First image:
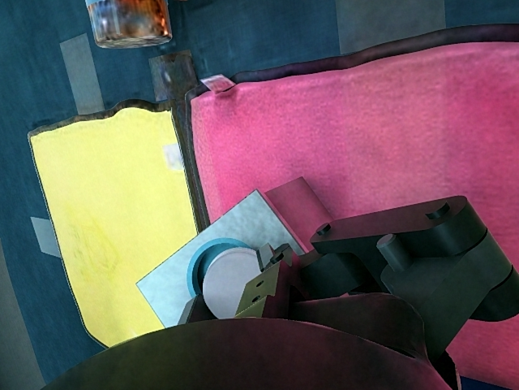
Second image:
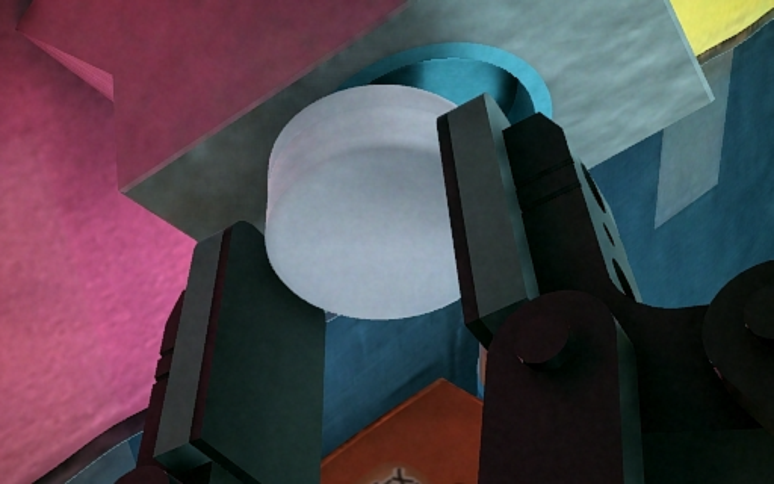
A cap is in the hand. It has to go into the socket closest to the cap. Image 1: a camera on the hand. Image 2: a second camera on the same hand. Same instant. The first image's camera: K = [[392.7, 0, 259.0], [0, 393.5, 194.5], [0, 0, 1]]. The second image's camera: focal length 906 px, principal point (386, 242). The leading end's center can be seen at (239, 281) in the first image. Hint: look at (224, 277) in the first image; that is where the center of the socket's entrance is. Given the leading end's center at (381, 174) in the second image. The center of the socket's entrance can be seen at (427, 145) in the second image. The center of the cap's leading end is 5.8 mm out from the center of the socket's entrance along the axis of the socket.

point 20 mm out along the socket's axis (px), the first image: (214, 283)
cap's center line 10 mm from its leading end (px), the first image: (239, 286)
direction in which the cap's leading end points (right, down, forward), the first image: [-0.03, 0.00, 1.00]
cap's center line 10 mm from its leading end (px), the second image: (383, 223)
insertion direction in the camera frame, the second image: [-0.21, -0.77, 0.60]
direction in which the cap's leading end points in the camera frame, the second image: [-0.04, -0.73, 0.69]
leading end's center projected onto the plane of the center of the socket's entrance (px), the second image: (373, 146)
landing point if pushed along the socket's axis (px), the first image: (242, 279)
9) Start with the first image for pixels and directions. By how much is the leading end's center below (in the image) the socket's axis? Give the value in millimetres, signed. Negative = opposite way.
0.9
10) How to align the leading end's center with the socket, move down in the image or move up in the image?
up
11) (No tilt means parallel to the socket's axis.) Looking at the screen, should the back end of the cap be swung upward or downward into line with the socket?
upward
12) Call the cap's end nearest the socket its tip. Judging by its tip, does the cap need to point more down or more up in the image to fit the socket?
down
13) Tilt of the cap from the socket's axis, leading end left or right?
left
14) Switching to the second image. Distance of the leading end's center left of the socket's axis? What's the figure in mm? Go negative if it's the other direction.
7.9
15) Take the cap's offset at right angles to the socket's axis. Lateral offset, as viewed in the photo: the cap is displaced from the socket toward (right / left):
Left
